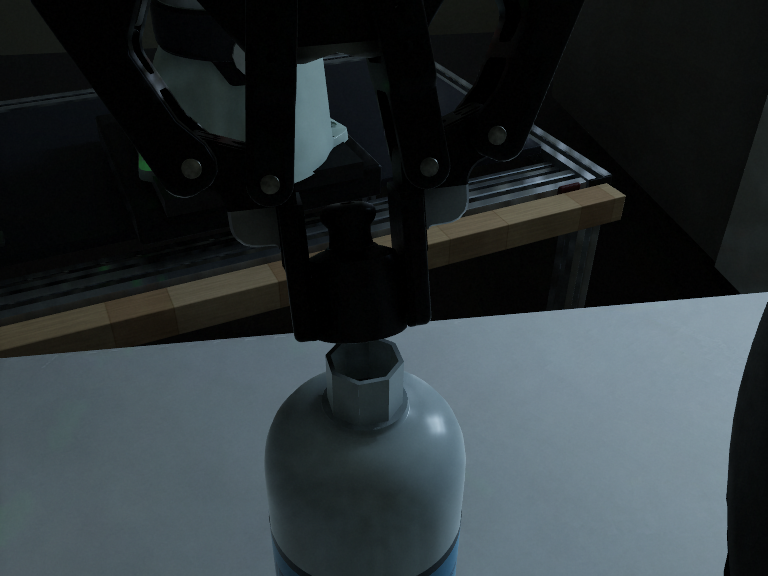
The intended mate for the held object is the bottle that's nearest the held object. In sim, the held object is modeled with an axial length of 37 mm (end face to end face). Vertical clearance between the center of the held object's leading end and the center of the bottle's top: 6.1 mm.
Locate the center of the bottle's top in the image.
(364, 358)
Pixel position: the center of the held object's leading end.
(360, 331)
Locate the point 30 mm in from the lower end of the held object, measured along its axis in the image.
(349, 227)
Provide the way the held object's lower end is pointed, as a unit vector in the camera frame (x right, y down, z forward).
[0.10, 0.97, 0.21]
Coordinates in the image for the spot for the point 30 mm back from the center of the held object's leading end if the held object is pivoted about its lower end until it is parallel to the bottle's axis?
(359, 241)
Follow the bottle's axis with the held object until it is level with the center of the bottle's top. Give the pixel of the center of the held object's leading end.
(360, 347)
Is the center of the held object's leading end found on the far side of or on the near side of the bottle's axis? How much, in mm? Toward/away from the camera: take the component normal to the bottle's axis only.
Far side, 4.8 mm
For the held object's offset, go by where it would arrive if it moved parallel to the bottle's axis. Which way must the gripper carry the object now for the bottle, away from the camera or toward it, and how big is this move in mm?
Toward the camera, 4.8 mm.
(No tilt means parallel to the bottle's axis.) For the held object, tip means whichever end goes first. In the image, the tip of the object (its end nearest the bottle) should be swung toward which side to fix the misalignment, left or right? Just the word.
left
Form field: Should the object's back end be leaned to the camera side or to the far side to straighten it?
The back end should be leaned 23° to the camera side.
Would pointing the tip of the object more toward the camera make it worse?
Yes
